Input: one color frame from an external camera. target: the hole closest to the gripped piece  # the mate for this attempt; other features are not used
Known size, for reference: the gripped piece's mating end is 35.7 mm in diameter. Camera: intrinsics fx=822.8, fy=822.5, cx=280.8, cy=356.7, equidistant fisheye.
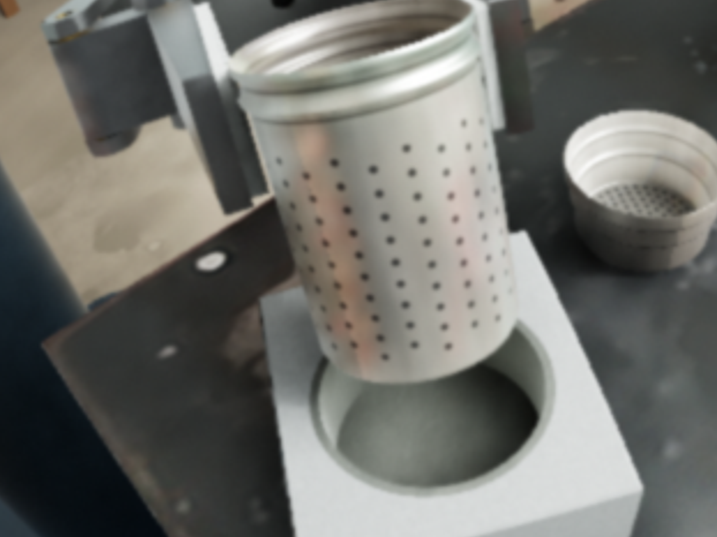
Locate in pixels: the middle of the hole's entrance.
(431, 387)
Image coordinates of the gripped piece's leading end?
(419, 325)
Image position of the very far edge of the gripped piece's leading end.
(413, 276)
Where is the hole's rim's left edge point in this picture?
(319, 403)
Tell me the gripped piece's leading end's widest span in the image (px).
197 px
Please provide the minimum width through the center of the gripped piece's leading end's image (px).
110 px
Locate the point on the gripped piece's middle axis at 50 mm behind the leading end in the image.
(354, 54)
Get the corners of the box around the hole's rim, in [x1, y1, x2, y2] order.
[319, 301, 545, 487]
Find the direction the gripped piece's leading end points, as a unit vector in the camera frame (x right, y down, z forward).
[0.27, 0.79, 0.54]
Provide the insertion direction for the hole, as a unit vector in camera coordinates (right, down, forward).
[0.23, 0.61, 0.75]
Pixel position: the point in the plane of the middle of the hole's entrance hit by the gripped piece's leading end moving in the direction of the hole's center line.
(424, 354)
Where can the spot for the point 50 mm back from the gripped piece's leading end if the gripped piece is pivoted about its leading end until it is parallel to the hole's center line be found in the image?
(378, 87)
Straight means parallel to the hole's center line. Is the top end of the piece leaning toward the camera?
No
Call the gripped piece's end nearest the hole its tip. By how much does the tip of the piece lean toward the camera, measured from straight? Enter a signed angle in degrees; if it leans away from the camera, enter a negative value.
16°
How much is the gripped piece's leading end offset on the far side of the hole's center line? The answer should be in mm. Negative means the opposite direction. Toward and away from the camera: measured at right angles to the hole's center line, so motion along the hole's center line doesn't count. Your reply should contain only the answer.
+7.7
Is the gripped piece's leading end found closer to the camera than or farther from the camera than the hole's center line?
farther
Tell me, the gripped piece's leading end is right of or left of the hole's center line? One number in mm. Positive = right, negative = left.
-0.4
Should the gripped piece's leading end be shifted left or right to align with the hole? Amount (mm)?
right, 0.4 mm
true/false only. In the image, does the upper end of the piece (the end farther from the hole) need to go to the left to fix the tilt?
false
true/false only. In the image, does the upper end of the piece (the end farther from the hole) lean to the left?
true
